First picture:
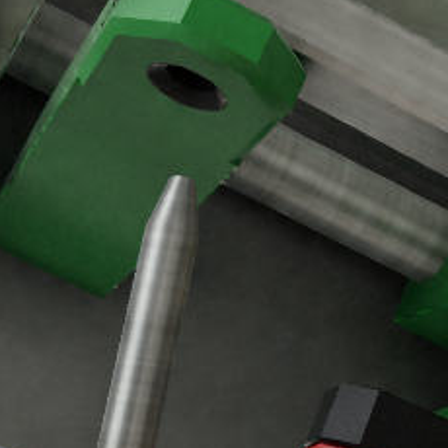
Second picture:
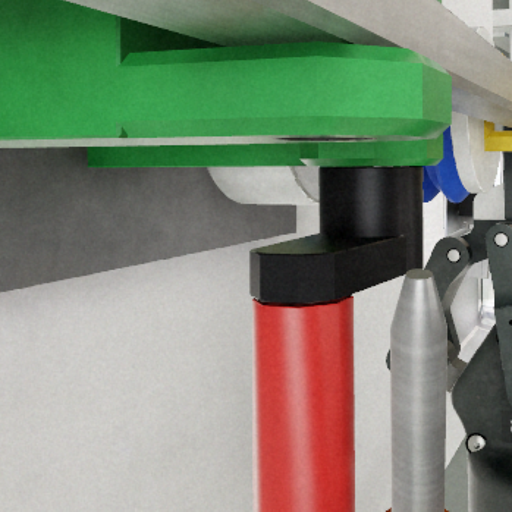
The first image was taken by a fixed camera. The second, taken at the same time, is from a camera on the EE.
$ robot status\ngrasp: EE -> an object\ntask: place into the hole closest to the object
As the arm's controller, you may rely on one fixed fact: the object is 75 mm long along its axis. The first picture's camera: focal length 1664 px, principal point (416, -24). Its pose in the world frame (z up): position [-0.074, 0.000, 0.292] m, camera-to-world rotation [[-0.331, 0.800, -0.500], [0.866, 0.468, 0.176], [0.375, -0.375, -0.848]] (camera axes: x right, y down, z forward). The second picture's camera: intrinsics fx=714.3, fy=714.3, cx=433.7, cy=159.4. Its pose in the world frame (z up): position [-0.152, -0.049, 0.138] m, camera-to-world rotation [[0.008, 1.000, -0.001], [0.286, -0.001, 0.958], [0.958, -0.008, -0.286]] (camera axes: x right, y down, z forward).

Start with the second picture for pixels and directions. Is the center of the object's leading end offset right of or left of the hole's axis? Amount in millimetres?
9.5 mm right
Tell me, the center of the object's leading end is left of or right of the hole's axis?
right
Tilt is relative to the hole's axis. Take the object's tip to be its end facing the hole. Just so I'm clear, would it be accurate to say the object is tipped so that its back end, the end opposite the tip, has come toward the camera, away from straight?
No
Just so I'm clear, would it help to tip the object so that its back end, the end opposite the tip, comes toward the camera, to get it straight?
Yes
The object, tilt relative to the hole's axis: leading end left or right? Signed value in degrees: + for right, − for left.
0
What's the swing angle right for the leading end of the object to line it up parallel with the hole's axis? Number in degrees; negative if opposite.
0
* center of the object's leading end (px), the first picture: (183, 179)
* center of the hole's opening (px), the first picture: (186, 87)
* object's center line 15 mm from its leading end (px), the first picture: (155, 312)
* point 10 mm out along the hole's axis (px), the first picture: (151, 158)
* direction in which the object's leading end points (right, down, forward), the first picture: [0.15, -0.92, 0.37]
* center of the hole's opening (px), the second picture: (325, 138)
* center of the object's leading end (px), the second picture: (419, 274)
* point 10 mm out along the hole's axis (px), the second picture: (325, 237)
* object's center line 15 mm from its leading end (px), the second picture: (418, 403)
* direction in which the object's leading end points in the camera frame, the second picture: [0.01, -0.97, -0.25]
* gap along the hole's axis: 13.9 mm
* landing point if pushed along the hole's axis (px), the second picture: (418, 138)
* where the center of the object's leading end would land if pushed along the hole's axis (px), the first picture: (232, 76)
